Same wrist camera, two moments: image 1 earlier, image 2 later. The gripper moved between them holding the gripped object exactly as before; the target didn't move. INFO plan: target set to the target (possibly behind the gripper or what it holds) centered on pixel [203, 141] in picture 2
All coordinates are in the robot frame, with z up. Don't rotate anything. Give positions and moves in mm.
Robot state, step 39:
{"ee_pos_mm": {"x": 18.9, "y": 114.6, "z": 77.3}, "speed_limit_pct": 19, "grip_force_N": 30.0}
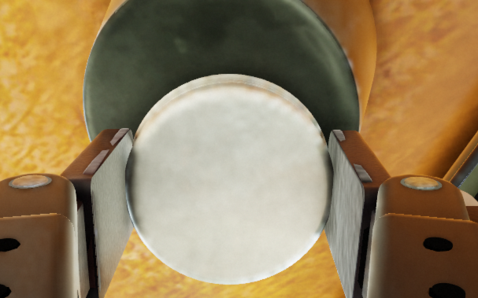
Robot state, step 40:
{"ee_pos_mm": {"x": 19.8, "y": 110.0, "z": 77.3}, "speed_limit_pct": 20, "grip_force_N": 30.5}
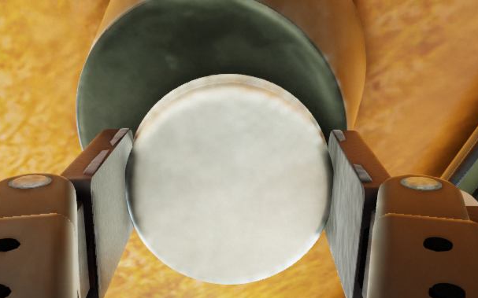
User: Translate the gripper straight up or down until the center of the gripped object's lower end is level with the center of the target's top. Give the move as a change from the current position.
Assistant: {"x": 0.0, "y": 0.0, "z": -12.2}

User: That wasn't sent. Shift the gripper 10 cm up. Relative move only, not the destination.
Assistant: {"x": 0.0, "y": 0.0, "z": 100.0}
